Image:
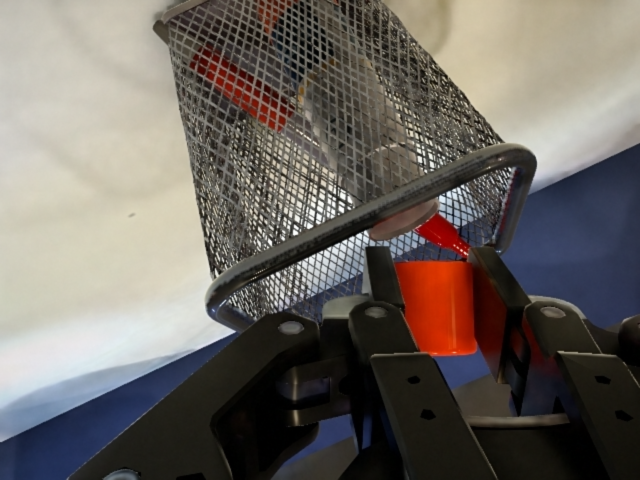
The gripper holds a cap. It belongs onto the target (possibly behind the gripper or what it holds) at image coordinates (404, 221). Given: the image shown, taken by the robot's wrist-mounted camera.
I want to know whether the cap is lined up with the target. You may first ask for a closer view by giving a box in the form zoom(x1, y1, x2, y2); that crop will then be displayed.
zoom(290, 130, 560, 400)
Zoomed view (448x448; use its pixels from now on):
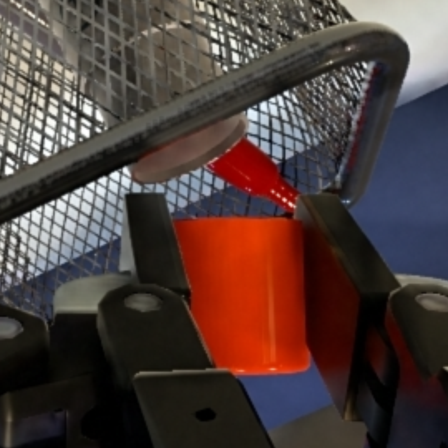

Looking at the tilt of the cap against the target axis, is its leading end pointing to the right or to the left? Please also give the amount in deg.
Right, 25°

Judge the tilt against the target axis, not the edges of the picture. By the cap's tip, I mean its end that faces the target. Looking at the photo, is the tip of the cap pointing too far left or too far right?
It's pointing too far right.

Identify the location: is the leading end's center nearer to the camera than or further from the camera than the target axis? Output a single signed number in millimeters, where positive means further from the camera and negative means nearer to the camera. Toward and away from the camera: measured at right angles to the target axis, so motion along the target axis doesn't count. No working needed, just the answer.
0

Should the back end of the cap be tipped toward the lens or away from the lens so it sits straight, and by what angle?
Toward the lens, 10°
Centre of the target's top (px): (190, 151)
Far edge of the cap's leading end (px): (234, 229)
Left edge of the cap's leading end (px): (149, 225)
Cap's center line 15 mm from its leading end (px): (228, 309)
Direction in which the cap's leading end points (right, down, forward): [0.00, -0.99, 0.13]
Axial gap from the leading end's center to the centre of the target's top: 15 mm
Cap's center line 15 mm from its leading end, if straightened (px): (265, 300)
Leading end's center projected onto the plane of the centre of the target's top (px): (189, 151)
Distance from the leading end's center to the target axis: 0 mm
